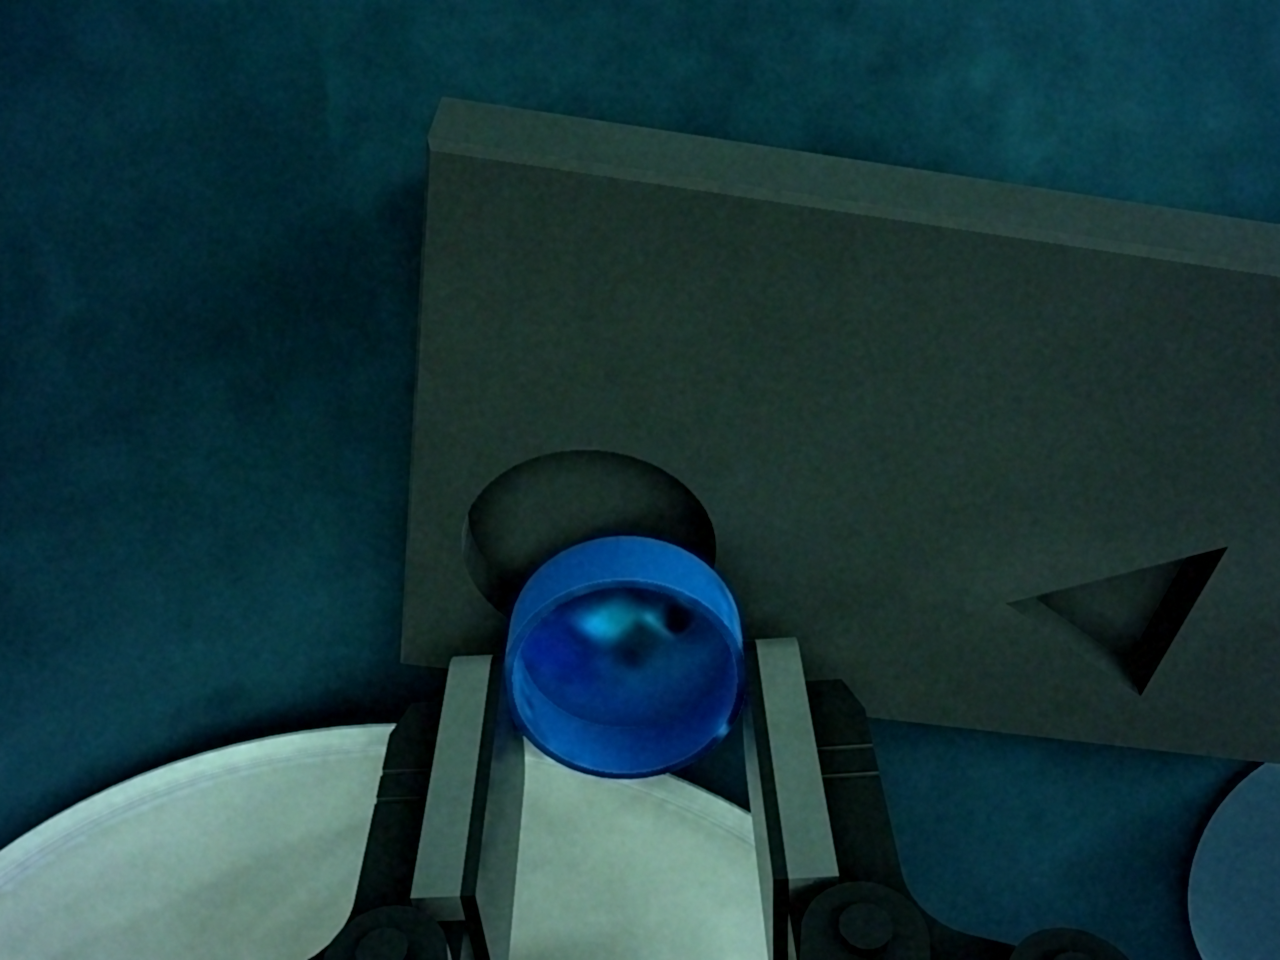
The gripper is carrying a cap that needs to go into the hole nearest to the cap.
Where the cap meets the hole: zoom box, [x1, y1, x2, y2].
[260, 200, 790, 730]
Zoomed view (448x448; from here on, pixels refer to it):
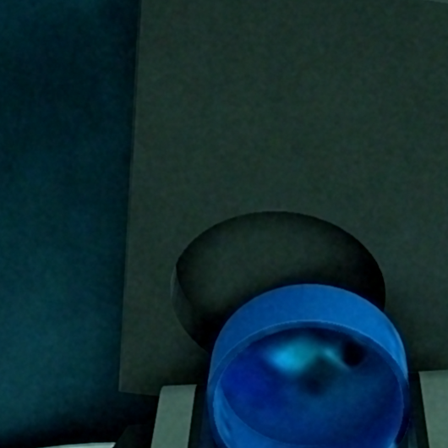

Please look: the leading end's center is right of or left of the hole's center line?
Right

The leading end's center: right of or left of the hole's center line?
Right

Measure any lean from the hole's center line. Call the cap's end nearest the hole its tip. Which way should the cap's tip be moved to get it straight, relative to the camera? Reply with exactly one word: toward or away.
toward

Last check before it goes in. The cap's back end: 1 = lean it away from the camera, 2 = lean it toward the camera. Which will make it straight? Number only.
1

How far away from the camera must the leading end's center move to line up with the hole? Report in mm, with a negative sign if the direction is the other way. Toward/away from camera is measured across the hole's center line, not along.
-9.7

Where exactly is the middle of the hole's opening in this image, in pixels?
(278, 297)

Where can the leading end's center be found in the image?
(308, 368)

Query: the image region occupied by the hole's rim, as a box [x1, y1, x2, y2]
[170, 211, 384, 373]

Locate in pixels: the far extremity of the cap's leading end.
(304, 446)

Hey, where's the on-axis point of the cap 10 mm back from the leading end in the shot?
(308, 406)

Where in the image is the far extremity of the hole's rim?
(275, 373)

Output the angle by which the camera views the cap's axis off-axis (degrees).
33°

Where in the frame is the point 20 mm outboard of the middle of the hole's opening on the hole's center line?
(271, 393)

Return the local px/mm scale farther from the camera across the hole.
4.9

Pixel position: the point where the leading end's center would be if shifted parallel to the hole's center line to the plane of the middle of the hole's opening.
(309, 344)
